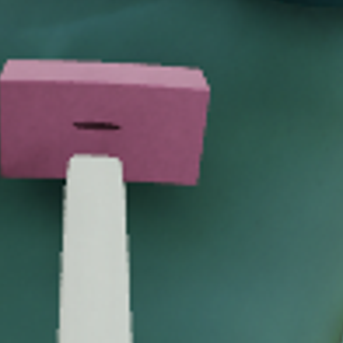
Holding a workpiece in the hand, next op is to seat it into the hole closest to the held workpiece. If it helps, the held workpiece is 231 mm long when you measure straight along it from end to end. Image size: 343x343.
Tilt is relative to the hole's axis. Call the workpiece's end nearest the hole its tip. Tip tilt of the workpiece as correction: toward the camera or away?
As correction, the tip should be tilted 5.5° away from the camera.

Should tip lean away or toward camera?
away

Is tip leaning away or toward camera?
toward
